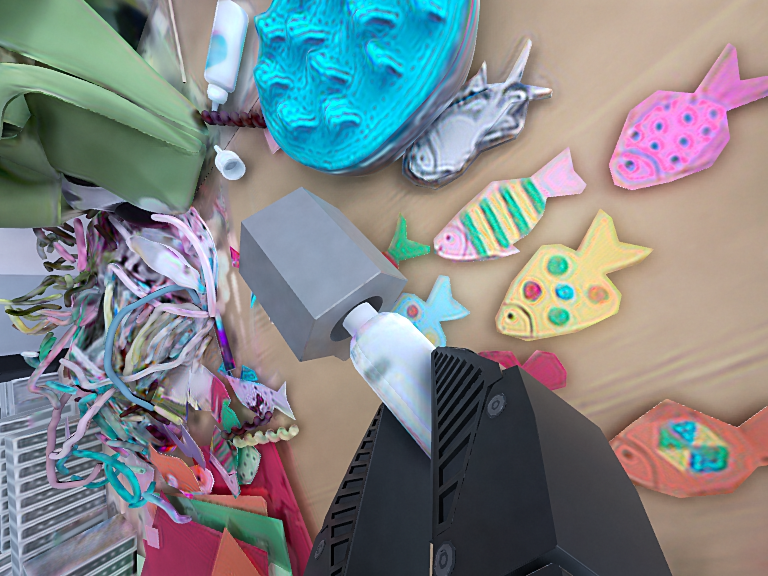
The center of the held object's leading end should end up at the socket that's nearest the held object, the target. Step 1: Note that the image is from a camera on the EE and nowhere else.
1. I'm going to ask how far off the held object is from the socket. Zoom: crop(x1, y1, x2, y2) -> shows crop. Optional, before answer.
crop(280, 250, 490, 460)
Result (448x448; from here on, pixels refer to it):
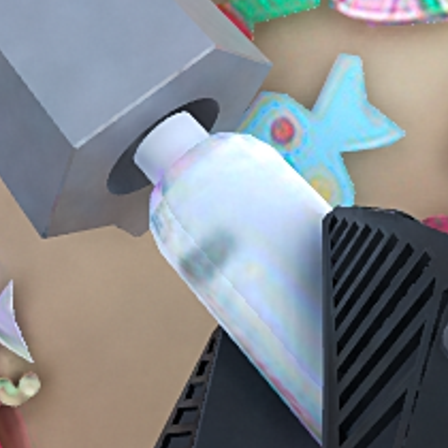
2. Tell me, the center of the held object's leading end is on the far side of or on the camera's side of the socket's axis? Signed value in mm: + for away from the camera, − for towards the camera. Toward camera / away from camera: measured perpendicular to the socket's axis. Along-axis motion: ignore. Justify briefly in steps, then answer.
Leading end at x=162, y=138, socket at x=165, y=147
Gap along the axis ≈ 1.5 mm
Pushed straight in, it lands at x=158, y=133
Its miss has a component of 15.8 px towards the camera
Scale that way ≈ 1.58 px/mm
Offset = 15.8 / 1.58 = 10.0 mm
=> -10.0
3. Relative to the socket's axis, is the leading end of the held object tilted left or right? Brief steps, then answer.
Leading end at x=162, y=138
30 mm back along its center line: x=258, y=244
If it were straight, that would be at x=253, y=247
The difference has a component of 5.8 px right
At about 5.1 px/mm, that's 5.8 / 5.1 = 1.1 mm
Its rear end leans asin(1.1 / 30) = 2° that way, so its leading end points left
=> left
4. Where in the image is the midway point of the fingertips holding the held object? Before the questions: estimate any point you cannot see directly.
x=327, y=312
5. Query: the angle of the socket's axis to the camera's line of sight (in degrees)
70°
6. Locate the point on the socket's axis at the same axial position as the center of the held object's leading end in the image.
x=169, y=152
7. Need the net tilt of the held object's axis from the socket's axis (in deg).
3°
